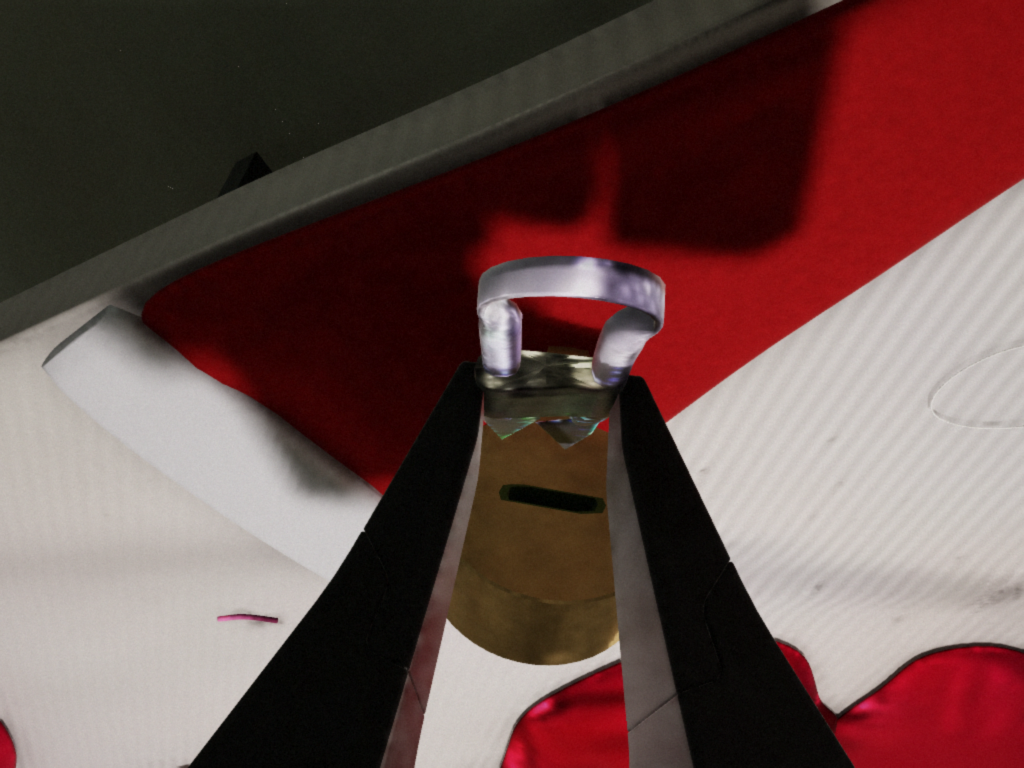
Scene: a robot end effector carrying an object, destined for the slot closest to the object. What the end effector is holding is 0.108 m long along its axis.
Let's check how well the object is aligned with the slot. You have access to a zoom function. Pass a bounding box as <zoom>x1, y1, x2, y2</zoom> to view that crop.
<zoom>300, 140, 770, 610</zoom>
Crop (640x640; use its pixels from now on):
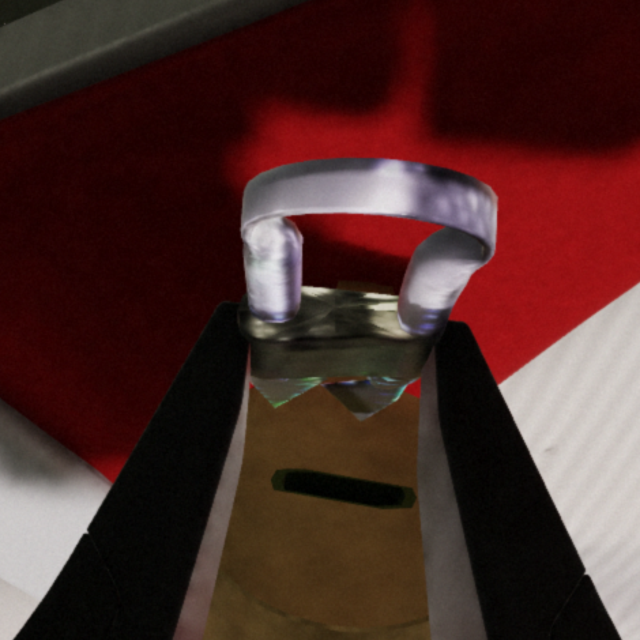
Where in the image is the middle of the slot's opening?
[343, 488]
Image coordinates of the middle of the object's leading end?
[318, 414]
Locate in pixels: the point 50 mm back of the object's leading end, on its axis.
[334, 347]
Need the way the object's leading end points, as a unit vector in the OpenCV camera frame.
[-0.02, 0.23, 0.97]
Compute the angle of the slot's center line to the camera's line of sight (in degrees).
40°
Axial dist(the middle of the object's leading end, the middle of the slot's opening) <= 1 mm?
No
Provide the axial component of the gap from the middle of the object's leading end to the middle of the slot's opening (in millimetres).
19.8 mm
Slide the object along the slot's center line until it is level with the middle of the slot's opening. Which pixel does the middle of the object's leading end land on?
[302, 492]
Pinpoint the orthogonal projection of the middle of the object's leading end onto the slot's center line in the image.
[361, 411]
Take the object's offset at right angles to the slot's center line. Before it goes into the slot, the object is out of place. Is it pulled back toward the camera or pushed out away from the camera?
Pulled back
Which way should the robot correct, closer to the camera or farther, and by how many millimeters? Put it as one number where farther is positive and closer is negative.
+2.7 mm
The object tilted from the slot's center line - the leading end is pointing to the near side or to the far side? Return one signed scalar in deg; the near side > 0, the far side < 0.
-34
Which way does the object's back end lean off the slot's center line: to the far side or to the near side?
Near side
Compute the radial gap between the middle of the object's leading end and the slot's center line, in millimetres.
7.4 mm
